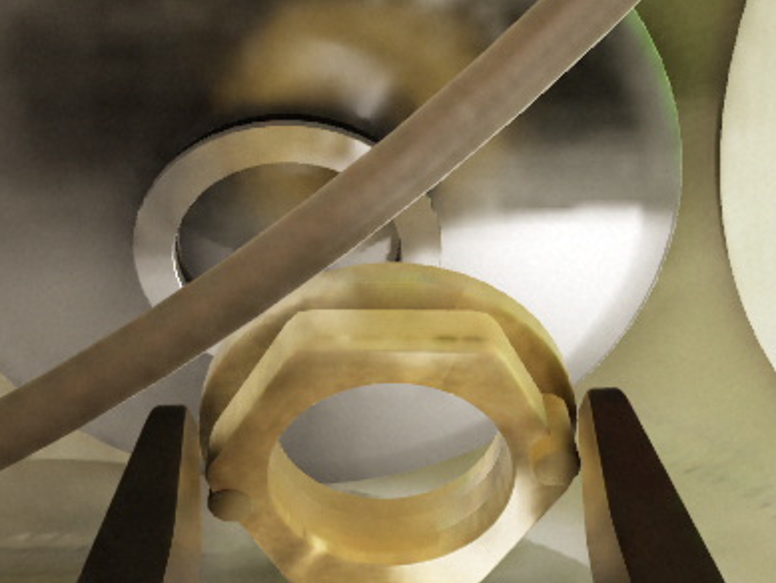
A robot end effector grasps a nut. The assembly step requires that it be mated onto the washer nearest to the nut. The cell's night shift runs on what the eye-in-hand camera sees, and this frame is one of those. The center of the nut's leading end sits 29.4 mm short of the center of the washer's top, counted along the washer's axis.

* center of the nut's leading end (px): (386, 414)
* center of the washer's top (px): (288, 258)
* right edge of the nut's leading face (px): (571, 411)
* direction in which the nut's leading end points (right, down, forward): [-0.02, -0.48, 0.88]
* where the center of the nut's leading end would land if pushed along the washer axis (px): (376, 267)
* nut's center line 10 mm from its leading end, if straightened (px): (391, 476)
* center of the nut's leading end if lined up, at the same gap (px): (282, 405)
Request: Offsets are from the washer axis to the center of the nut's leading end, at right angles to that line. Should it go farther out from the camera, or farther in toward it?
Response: Farther in toward the camera, 1.9 mm.
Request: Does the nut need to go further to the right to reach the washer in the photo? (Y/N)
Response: N
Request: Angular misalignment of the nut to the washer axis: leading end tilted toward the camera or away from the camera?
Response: away
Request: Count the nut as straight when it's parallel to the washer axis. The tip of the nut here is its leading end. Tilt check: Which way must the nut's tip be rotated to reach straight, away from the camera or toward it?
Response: The tip must be rotated 3° toward the camera.
